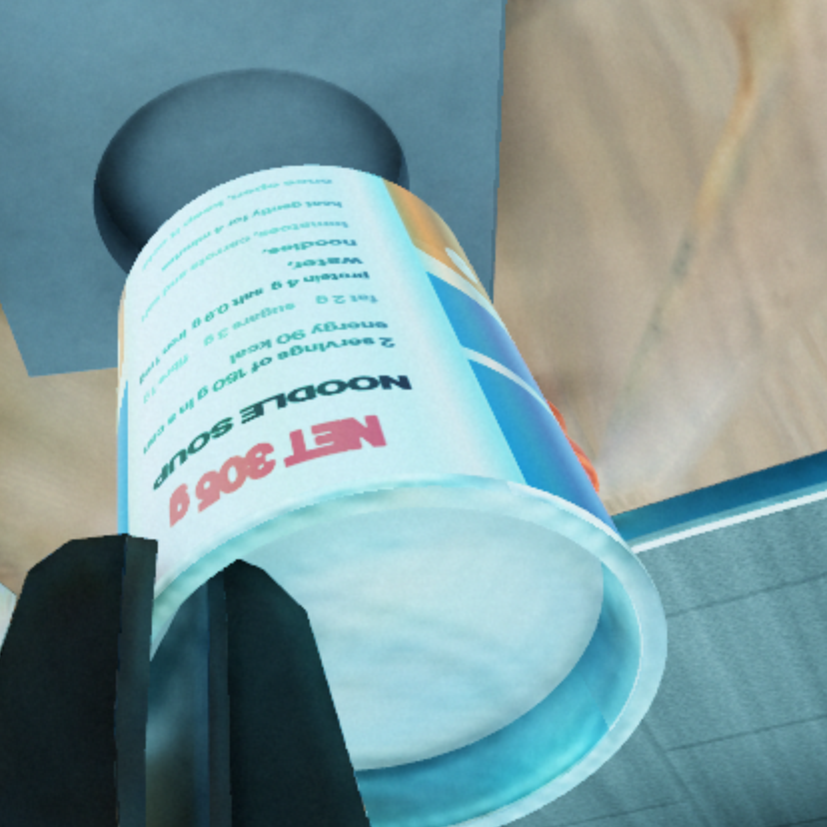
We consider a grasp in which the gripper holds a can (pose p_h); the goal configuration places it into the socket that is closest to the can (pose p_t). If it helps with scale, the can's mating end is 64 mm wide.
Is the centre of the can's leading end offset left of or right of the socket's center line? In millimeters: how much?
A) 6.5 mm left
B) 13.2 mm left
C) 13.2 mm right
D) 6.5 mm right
D
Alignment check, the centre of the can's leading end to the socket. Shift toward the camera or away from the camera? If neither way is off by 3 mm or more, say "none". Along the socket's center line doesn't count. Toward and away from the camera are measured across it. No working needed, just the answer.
none
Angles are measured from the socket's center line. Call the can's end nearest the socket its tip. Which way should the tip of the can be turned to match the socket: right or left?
Right
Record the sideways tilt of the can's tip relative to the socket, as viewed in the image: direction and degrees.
Left, 4.2°
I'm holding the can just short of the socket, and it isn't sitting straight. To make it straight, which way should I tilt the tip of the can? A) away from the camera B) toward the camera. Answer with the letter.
B
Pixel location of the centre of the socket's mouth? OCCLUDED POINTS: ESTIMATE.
(250, 205)
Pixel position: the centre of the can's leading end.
(295, 325)
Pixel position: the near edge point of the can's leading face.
(279, 166)
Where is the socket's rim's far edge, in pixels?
(262, 316)
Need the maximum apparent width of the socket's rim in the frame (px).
316 px
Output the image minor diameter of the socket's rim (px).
247 px
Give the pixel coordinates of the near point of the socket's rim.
(236, 69)
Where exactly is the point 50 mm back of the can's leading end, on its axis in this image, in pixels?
(346, 524)
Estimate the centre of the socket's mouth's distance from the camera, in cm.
22.1 cm
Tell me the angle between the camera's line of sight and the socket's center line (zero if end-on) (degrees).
38.8°
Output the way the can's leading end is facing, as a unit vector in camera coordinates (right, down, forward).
[-0.05, -0.51, 0.86]
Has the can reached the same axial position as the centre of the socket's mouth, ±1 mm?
No
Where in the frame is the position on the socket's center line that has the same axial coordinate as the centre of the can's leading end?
(260, 330)
